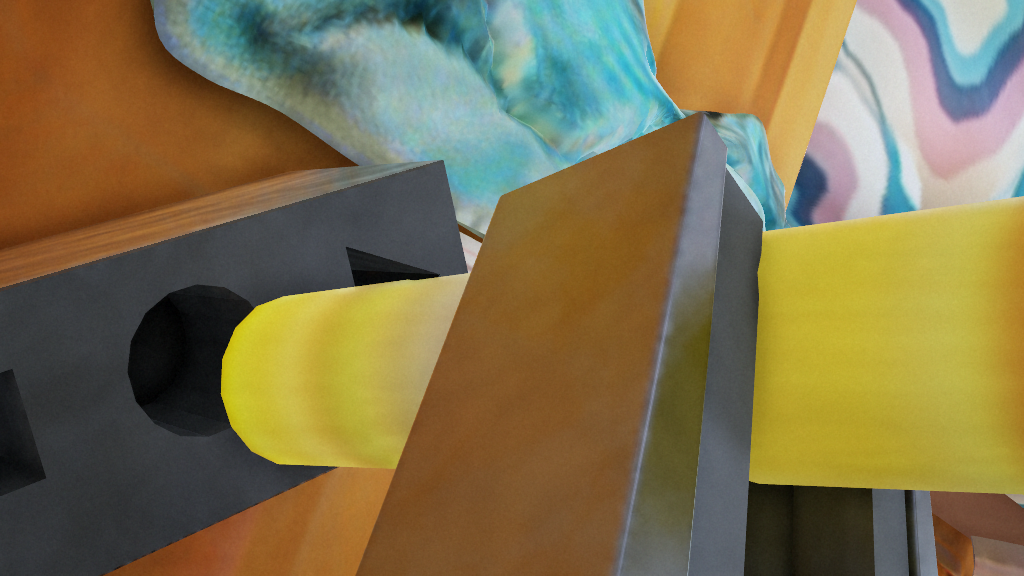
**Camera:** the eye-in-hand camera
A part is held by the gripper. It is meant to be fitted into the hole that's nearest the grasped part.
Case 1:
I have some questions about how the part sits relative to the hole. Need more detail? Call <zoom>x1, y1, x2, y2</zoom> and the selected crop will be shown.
<zoom>0, 56, 520, 576</zoom>
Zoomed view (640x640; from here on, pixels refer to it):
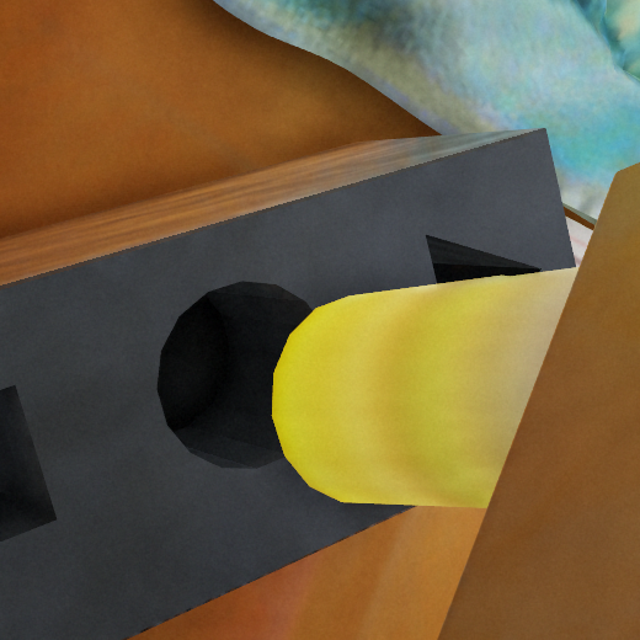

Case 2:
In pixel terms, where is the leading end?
(360, 399)

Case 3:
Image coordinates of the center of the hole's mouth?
(249, 375)

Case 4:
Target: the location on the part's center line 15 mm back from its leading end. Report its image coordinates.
(446, 395)

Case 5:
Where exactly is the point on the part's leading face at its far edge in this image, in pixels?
(442, 416)

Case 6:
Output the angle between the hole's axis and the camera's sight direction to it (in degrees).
25

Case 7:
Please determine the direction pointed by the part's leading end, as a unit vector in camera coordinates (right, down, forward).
[-0.71, 0.08, 0.70]

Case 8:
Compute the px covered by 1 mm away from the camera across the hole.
7.7

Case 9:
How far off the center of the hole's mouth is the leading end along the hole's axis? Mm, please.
27 mm

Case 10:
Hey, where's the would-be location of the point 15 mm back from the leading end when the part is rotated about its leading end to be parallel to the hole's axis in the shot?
(434, 414)

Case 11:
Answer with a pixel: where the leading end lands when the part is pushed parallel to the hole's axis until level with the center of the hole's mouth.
(251, 377)

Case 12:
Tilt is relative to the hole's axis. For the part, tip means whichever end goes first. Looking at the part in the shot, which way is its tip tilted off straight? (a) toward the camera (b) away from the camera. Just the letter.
a

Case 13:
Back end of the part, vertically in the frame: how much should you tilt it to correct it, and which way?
8°, down

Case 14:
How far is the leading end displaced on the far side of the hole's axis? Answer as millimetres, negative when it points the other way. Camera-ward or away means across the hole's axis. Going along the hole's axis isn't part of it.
0

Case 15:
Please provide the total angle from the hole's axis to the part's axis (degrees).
9
